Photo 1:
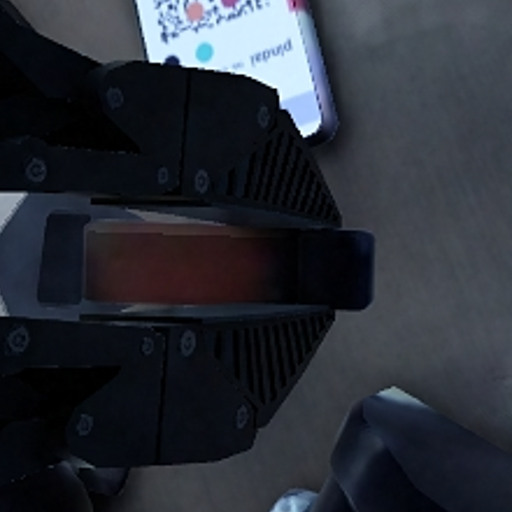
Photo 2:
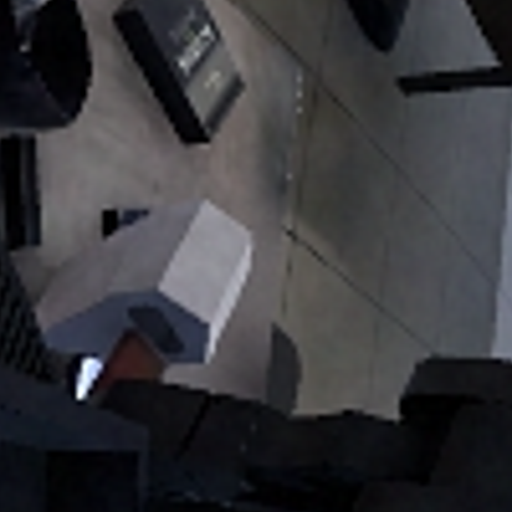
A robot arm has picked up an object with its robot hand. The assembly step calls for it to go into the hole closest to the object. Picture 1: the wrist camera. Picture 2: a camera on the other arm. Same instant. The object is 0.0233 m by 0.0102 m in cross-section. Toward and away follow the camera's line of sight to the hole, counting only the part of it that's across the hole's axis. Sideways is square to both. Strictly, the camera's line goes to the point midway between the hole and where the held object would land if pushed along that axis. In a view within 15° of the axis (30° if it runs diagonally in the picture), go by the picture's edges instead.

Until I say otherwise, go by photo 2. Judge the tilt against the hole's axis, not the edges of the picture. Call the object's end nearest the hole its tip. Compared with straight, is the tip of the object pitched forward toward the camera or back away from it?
The tip is pitched forward toward the camera.
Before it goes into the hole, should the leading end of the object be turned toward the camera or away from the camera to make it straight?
away
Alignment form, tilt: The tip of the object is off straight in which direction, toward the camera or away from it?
The tip is off straight by 5° toward the camera.
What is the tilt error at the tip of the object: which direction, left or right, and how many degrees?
Right, 4°
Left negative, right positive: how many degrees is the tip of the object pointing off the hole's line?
4°
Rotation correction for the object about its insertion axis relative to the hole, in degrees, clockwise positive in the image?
+7
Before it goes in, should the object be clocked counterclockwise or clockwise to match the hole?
clockwise
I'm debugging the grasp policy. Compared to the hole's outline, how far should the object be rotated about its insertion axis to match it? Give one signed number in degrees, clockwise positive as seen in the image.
7°
